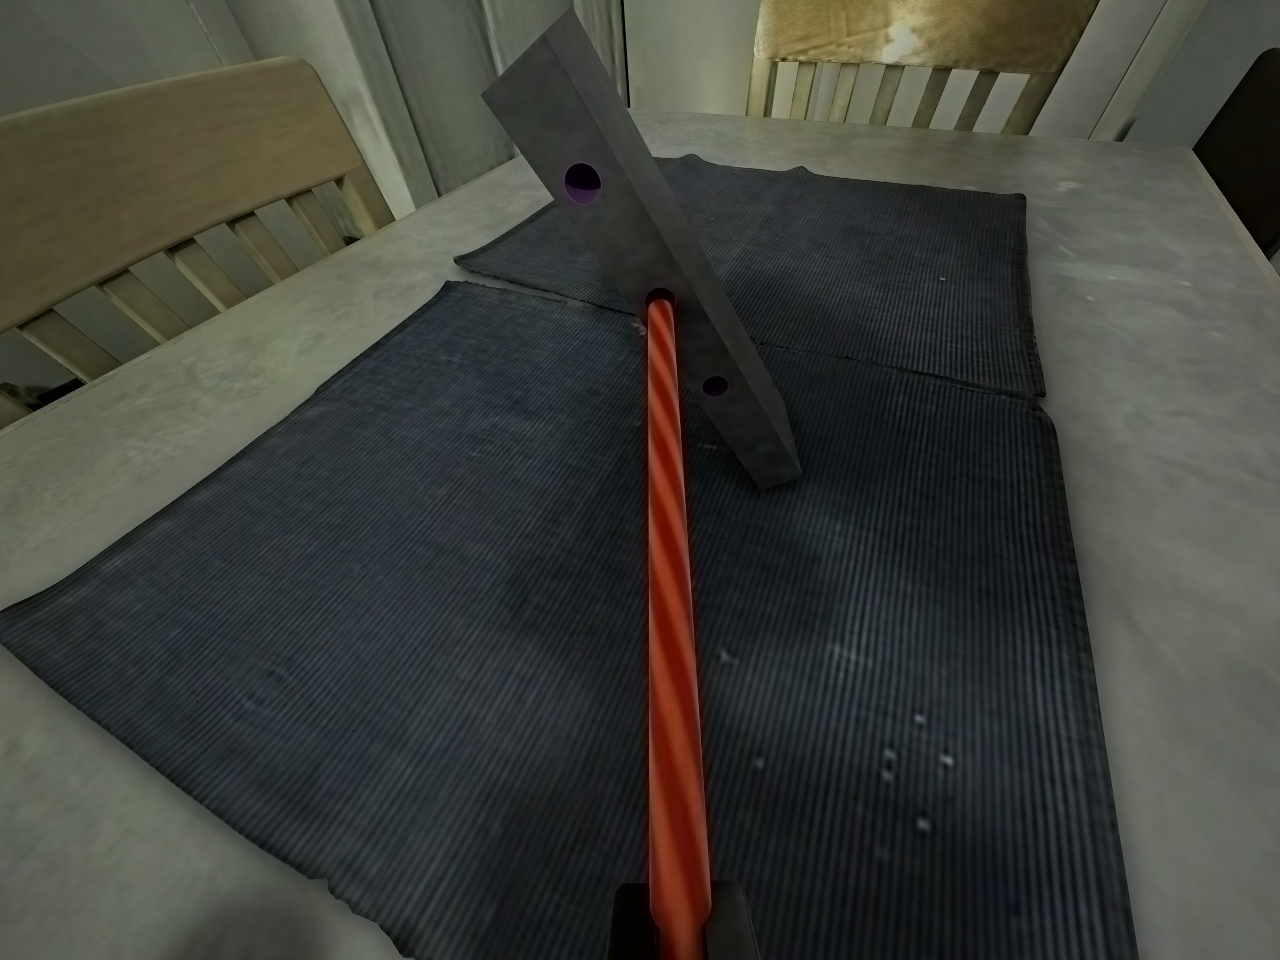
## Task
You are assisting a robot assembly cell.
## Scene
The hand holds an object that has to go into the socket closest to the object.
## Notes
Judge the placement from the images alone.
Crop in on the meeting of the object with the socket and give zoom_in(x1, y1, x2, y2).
zoom_in(630, 250, 730, 350)
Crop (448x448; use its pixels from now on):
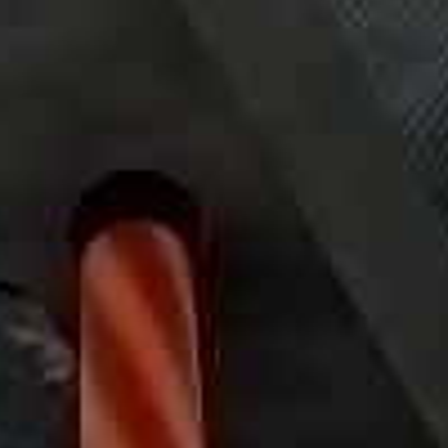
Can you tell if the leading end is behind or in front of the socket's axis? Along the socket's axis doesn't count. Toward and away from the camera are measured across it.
behind
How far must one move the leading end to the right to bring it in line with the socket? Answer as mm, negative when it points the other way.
-0.1
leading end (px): x=136, y=267
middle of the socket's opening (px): x=135, y=234
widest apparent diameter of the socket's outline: 135 px
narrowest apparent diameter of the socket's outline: 125 px
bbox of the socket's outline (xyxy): [67, 169, 202, 295]
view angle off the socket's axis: 29°
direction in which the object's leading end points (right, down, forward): [0.01, -0.76, 0.64]
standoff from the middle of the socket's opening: 1.2 mm
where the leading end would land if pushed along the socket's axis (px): x=136, y=259
